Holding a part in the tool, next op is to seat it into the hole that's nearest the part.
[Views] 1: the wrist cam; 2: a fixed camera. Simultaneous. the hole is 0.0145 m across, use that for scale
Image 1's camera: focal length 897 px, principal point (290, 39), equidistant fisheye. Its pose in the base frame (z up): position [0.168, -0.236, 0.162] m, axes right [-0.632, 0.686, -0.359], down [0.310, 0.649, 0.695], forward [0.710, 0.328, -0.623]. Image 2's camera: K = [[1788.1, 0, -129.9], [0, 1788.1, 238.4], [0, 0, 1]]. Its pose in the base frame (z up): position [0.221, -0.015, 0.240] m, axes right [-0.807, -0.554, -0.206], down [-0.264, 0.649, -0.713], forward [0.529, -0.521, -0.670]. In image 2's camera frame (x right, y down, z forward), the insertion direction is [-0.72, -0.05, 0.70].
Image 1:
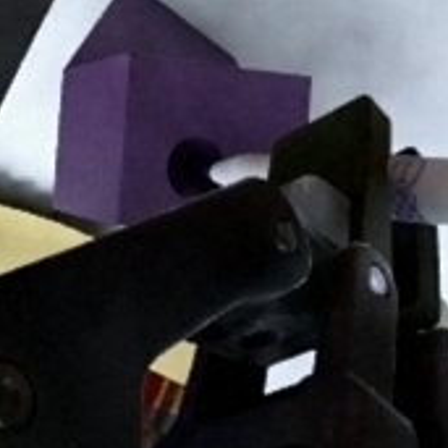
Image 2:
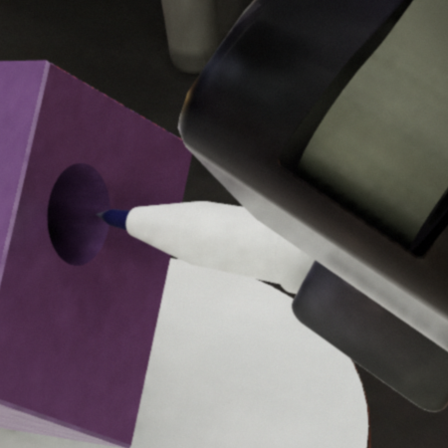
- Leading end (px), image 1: (201, 170)
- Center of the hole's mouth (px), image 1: (196, 168)
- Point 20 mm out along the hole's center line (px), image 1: (236, 171)
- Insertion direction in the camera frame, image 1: [-0.51, 0.10, 0.86]
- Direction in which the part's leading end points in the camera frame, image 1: [-0.59, 0.07, 0.80]
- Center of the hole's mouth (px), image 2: (79, 214)
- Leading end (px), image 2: (95, 214)
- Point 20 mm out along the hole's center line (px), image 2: (198, 220)
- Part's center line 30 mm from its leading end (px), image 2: (274, 246)
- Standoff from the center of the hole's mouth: 3 mm
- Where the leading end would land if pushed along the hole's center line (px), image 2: (78, 213)
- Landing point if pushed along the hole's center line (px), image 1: (196, 170)
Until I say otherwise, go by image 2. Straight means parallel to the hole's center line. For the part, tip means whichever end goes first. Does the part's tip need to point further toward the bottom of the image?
Yes
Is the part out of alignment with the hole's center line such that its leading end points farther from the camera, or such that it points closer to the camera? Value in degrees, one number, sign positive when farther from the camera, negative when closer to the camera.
2
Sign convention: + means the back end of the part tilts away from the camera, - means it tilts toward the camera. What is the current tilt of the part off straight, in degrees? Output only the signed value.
-2
